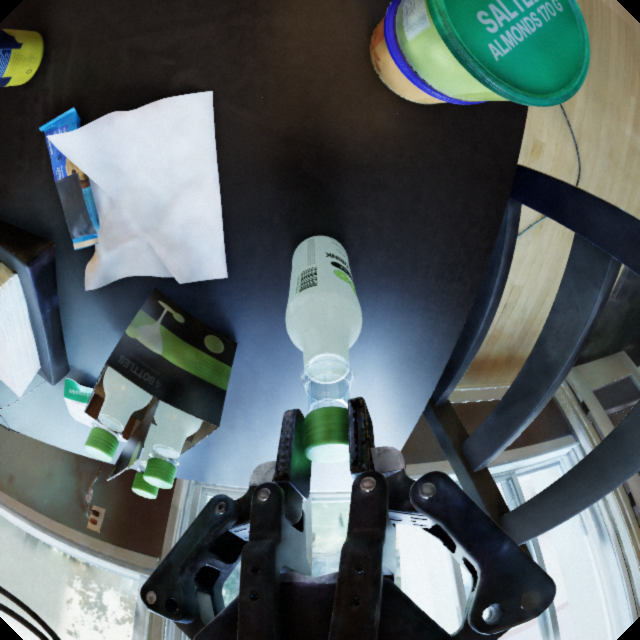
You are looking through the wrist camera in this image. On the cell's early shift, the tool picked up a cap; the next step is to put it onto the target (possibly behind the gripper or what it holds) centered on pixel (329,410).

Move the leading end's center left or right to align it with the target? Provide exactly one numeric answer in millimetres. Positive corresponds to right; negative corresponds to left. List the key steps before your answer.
Leading end at [330, 420], target at [329, 410]
Gap along the axis ≈ 3.7 mm
Pushed straight on, it lands at [330, 413]
Its miss has a component of 0.8 px right
Scale that way ≈ 2.13 px/mm
Offset = 0.8 / 2.13 = 0.4 mm
So: -0.4
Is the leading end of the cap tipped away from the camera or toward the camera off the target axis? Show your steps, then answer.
If it were straight, the cap would be seen about 56° from end-on
It's seen about 60° from end-on
Its rear end leans 60 - 56 = 4° away from the camera, so its leading end points toward the camera
So: toward
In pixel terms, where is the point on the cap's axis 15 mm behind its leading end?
[331, 449]
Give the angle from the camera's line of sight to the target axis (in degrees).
54 degrees
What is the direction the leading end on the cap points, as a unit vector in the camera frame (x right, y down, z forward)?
[-0.01, -0.65, 0.76]
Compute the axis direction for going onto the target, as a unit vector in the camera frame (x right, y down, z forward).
[-0.03, -0.60, 0.80]
